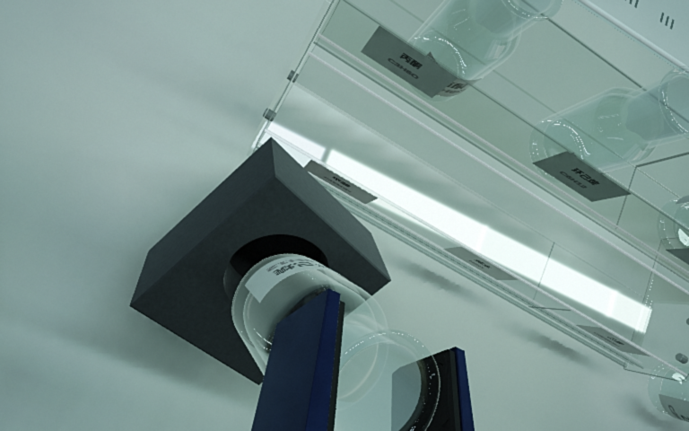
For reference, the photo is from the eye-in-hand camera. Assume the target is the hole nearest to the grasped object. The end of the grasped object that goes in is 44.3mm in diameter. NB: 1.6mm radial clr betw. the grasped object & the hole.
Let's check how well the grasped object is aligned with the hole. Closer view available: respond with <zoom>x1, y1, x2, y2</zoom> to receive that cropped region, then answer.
<zoom>150, 131, 450, 431</zoom>
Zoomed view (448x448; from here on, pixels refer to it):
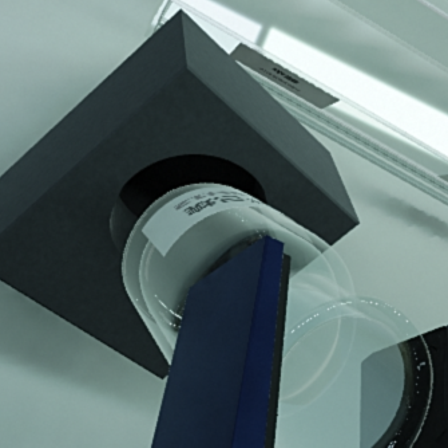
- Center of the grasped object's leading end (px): (198, 256)
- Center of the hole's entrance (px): (191, 222)
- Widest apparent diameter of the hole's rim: 159 px
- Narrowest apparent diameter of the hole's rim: 129 px
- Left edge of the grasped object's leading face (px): (121, 271)
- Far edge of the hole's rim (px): (197, 284)
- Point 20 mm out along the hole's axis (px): (195, 266)
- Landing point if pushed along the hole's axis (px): (196, 230)
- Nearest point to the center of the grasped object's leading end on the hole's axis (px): (193, 248)
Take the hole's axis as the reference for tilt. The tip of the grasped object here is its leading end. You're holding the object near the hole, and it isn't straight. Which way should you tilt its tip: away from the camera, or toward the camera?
toward
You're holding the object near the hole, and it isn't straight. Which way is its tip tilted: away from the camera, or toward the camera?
away
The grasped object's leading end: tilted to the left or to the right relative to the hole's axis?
Left
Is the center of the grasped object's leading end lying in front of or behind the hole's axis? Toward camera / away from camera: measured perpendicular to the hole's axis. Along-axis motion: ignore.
Behind
